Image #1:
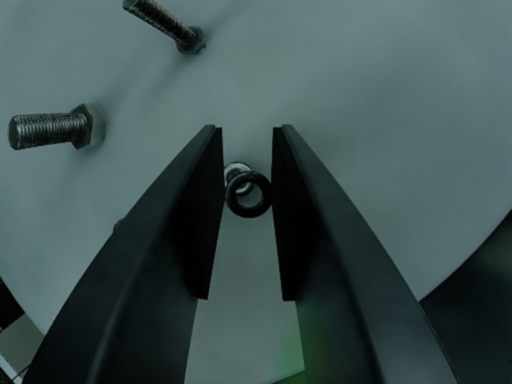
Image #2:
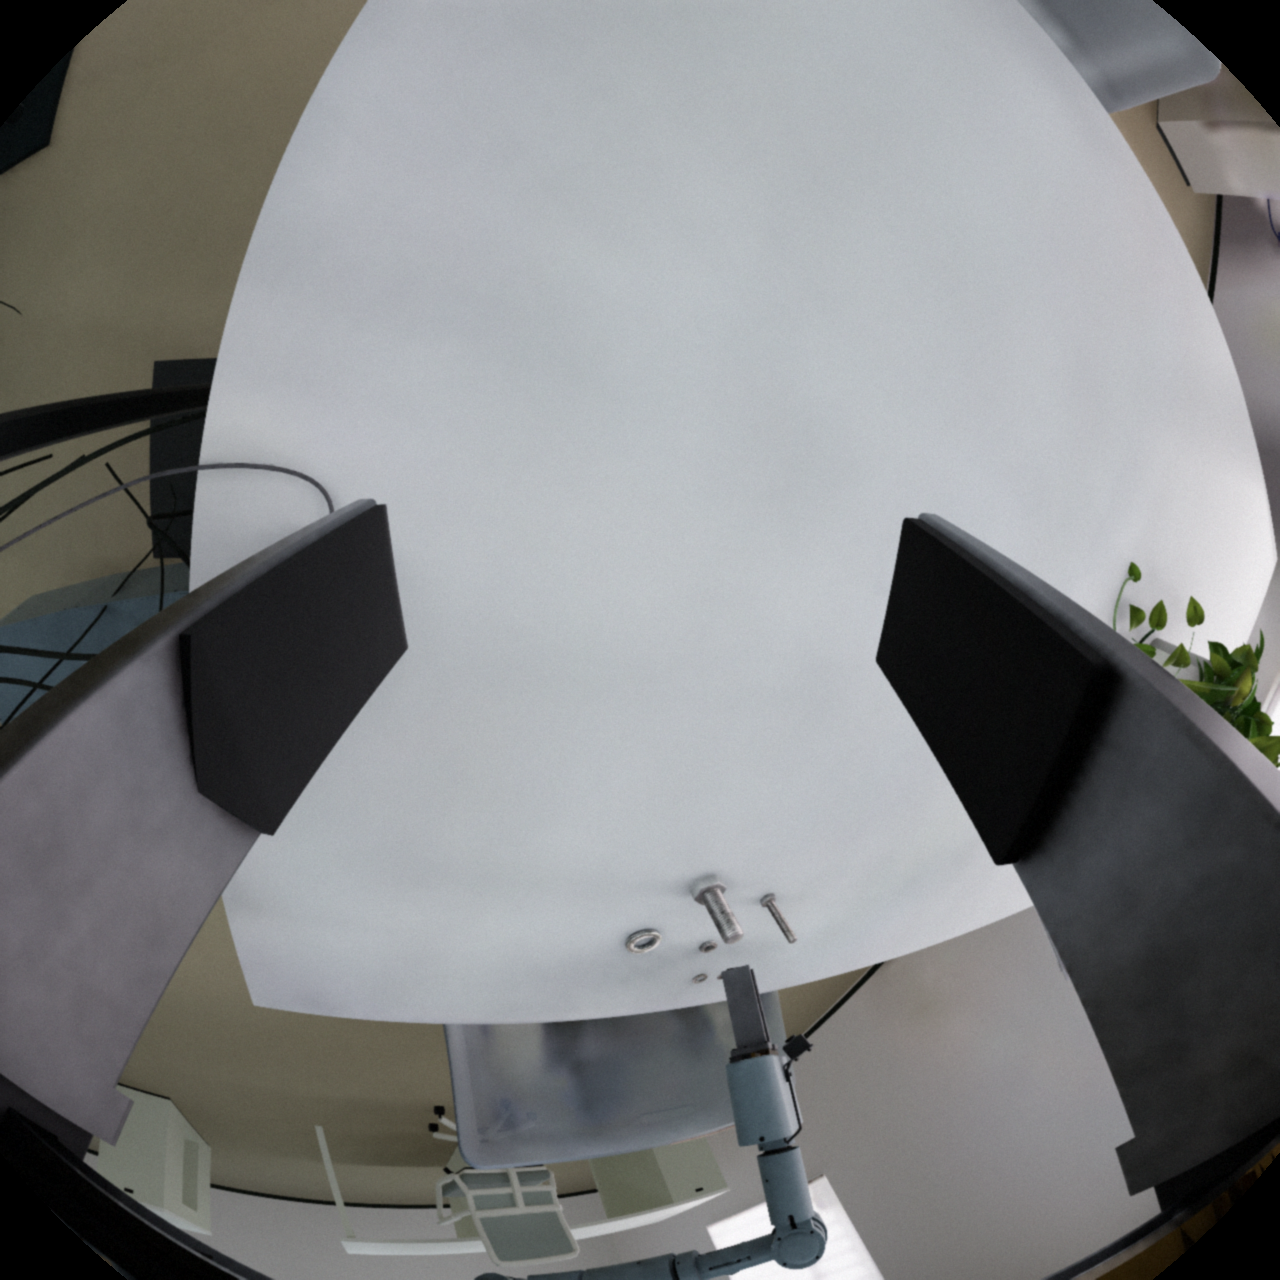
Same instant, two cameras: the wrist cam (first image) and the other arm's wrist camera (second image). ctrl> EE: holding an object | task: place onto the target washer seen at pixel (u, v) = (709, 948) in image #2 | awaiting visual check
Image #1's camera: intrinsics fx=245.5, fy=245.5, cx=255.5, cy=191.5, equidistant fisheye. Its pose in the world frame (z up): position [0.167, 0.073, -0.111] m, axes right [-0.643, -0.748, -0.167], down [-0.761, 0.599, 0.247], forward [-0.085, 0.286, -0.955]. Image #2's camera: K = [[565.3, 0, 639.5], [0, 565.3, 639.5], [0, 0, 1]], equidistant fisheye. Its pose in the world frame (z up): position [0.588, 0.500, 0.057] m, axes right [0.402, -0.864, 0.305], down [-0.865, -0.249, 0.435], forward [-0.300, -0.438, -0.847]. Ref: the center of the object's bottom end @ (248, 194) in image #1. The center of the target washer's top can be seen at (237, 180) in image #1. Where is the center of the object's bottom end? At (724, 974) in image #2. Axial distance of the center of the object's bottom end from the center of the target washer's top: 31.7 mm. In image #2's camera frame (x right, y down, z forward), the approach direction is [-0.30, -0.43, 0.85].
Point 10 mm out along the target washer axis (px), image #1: (232, 184)
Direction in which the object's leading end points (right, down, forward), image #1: [-0.01, -0.25, 0.97]
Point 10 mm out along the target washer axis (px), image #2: (712, 955)
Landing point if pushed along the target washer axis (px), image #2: (713, 951)
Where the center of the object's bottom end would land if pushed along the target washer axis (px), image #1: (260, 178)
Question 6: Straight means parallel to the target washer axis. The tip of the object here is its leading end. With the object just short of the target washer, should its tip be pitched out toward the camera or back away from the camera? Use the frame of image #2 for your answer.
Back away from the camera
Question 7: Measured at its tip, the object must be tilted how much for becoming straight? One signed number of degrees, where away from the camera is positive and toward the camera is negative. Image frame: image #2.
+10°
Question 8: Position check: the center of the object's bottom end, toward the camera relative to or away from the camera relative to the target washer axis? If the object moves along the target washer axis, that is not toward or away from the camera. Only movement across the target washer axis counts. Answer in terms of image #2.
Away
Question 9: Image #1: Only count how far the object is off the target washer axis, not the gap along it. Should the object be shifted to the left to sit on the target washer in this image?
Yes
